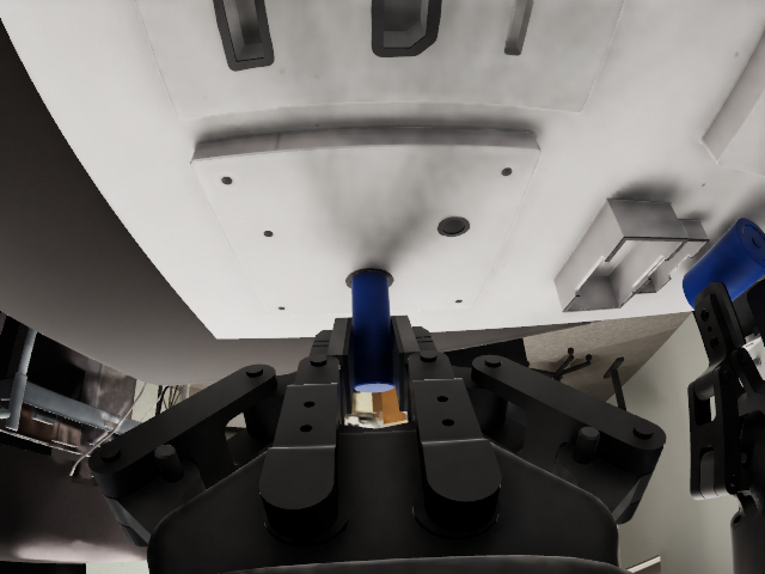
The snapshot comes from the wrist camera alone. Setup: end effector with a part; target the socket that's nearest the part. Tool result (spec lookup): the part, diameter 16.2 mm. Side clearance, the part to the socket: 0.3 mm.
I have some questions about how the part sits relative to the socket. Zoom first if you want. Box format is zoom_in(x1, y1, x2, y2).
zoom_in(260, 250, 460, 450)
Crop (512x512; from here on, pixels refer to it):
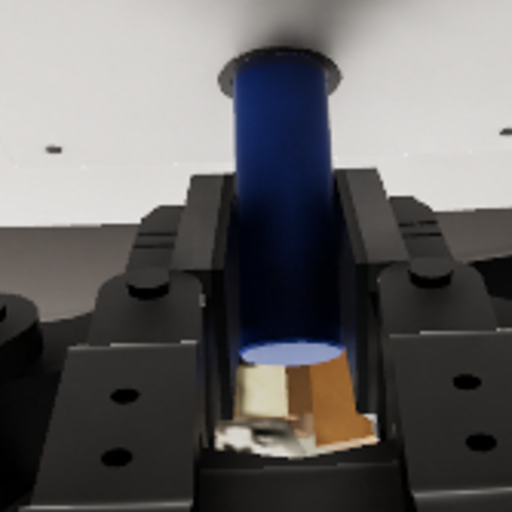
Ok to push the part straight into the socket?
No. Move the part 2.6 mm away from the viewer. Then push it straight in.
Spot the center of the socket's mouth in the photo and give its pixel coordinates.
(280,80)
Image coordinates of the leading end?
(279,74)
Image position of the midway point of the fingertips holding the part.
(287,247)
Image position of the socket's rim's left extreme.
(230,82)
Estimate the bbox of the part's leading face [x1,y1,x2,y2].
[232, 50, 326, 96]
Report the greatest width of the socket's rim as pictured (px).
98
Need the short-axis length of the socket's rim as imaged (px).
49
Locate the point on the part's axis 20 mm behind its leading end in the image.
(284,181)
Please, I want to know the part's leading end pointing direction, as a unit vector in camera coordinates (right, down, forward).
[-0.05, -0.88, 0.47]
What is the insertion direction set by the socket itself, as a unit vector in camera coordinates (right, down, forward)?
[-0.05, -0.87, 0.49]
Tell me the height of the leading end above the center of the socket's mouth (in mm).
0.4
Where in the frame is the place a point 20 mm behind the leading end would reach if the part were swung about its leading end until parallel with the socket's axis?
(284,180)
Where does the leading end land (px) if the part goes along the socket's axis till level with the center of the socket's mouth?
(279,72)
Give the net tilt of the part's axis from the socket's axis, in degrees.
1.7
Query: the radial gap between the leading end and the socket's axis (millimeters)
2.6
